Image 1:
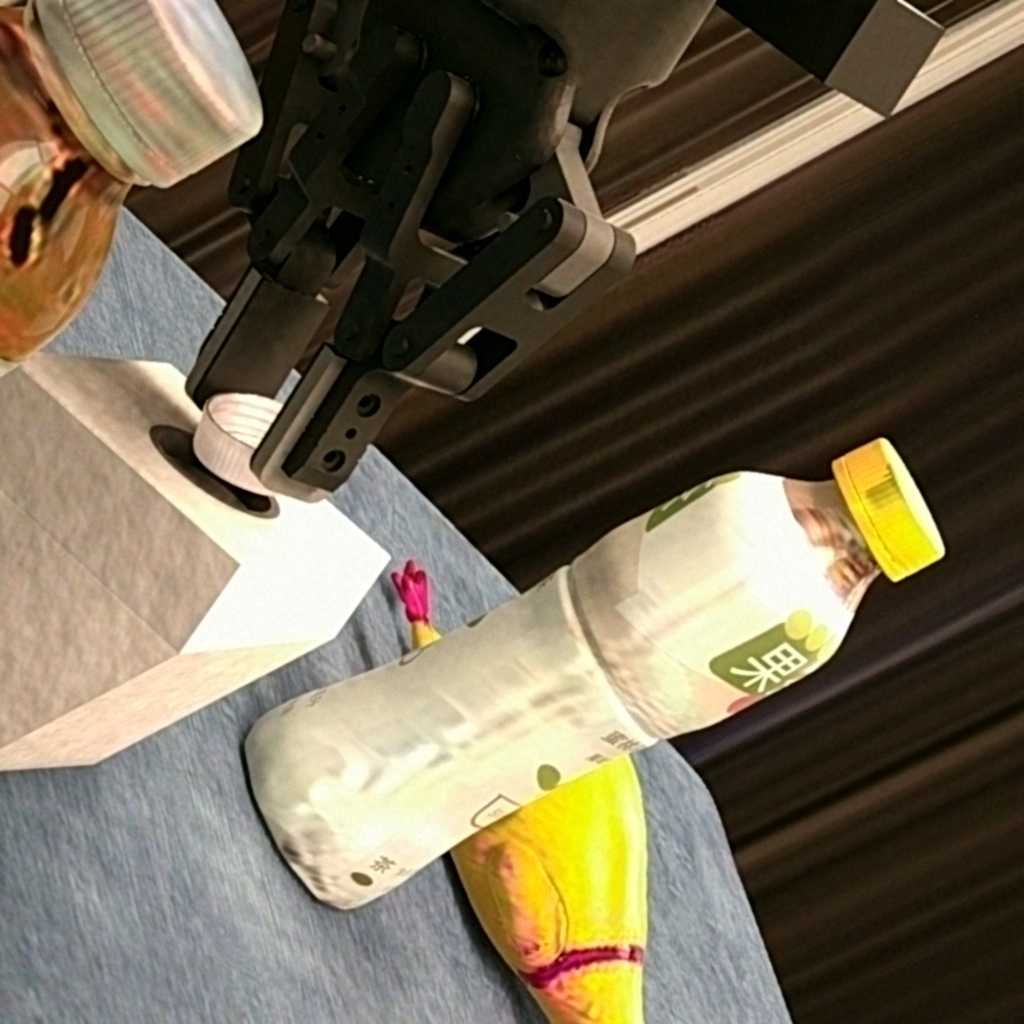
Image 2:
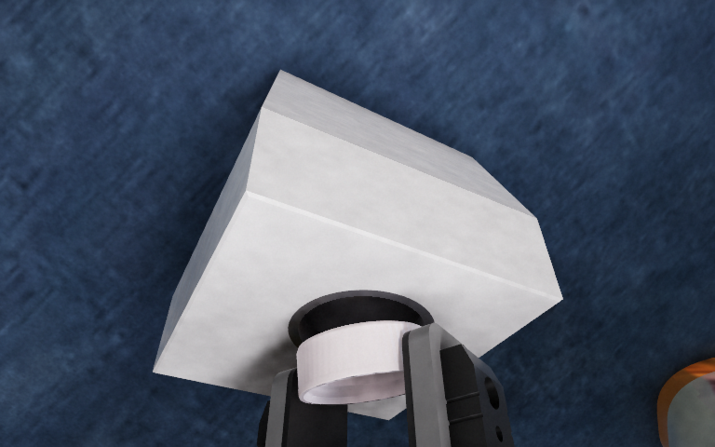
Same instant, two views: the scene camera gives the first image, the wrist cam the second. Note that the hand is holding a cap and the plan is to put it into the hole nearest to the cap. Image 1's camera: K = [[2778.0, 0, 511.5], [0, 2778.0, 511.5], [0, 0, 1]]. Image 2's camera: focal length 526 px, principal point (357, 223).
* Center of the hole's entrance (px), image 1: (215, 471)
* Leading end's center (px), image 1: (253, 465)
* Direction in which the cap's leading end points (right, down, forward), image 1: [-0.36, 0.85, 0.39]
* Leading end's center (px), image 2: (362, 341)
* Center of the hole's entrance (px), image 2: (361, 332)
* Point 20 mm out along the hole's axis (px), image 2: (362, 406)
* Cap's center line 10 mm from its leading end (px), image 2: (368, 383)
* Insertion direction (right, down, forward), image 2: [-0.01, -0.74, 0.67]
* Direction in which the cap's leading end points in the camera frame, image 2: [-0.14, -0.87, 0.48]
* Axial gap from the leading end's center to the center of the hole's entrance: 7 mm
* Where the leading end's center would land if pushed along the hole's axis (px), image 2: (361, 317)
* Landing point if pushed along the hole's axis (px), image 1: (239, 486)
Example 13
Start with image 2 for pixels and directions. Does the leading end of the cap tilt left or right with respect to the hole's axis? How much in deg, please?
Left, 7°
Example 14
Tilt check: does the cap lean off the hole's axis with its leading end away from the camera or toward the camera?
Toward
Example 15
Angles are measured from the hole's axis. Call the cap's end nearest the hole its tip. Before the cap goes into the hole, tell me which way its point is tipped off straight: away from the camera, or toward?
Toward
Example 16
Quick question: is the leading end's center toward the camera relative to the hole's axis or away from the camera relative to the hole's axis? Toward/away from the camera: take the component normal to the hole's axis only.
Toward
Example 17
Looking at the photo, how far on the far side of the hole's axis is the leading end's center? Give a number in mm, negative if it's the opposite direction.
-7
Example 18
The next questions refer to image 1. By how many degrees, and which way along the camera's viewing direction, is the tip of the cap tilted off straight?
9° away from the camera
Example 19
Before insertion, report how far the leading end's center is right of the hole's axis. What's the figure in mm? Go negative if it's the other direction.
7
